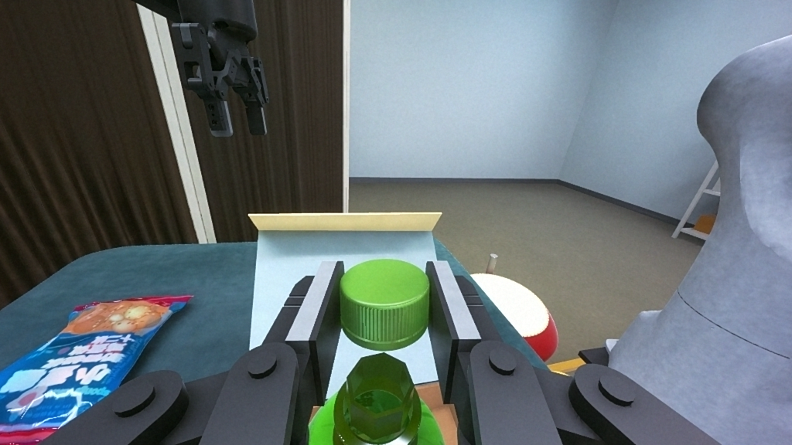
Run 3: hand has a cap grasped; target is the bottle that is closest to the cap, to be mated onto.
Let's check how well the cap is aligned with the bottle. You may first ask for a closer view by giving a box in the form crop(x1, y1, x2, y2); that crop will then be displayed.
crop(280, 235, 490, 445)
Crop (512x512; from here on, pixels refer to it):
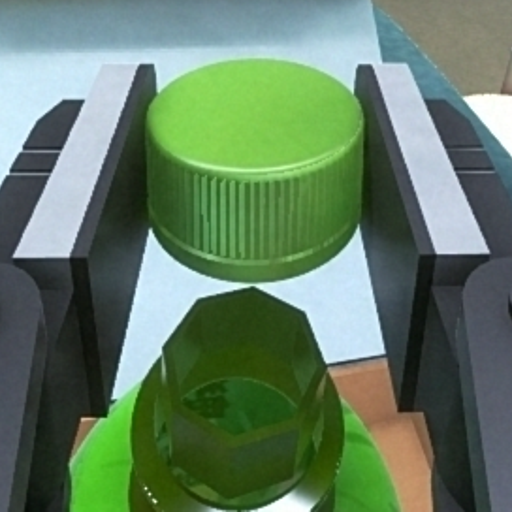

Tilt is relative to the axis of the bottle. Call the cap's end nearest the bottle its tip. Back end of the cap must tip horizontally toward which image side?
Right

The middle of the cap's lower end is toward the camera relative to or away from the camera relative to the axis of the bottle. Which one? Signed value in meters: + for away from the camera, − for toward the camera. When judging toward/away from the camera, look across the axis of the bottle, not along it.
0.0068

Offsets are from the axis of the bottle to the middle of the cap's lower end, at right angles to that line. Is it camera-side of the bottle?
No.

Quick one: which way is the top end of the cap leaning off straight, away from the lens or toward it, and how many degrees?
Away from the lens, 5°

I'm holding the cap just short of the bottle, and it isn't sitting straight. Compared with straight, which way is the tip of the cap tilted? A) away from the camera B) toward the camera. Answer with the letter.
B
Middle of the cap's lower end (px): (255, 200)
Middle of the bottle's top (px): (244, 357)
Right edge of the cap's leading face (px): (360, 203)
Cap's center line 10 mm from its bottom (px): (255, 141)
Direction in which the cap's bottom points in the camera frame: [-0.01, 0.94, 0.34]
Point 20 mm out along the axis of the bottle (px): (253, 261)

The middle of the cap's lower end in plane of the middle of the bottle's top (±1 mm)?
No
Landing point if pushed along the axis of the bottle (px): (245, 316)
